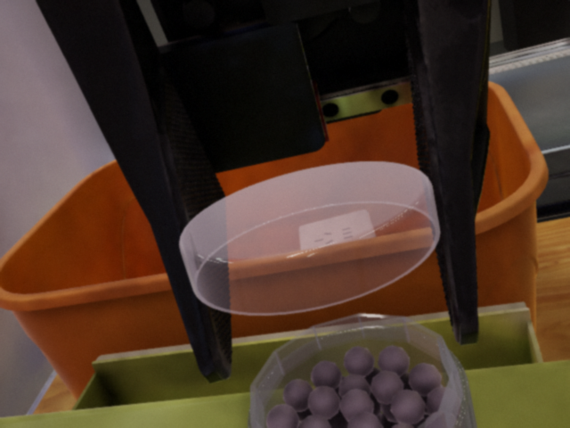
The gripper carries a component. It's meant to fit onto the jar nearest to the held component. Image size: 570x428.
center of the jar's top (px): x=348, y=378
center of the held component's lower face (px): x=313, y=249
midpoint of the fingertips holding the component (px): x=331, y=333
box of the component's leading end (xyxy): [192, 201, 440, 315]
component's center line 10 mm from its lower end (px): x=303, y=211
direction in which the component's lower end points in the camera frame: [0.24, 0.92, 0.32]
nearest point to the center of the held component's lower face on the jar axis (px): x=315, y=264
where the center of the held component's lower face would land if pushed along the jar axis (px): x=346, y=360
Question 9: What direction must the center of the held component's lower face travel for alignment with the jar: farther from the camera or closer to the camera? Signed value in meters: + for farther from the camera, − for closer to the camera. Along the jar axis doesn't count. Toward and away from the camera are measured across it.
-0.0070
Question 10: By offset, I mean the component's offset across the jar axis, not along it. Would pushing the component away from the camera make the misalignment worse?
Yes
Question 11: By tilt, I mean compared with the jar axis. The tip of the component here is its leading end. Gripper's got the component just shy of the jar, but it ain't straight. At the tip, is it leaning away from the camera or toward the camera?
Toward
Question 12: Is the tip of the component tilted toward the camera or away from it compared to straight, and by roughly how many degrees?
Toward the camera, 6°
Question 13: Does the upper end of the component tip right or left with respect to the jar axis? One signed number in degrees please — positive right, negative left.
2
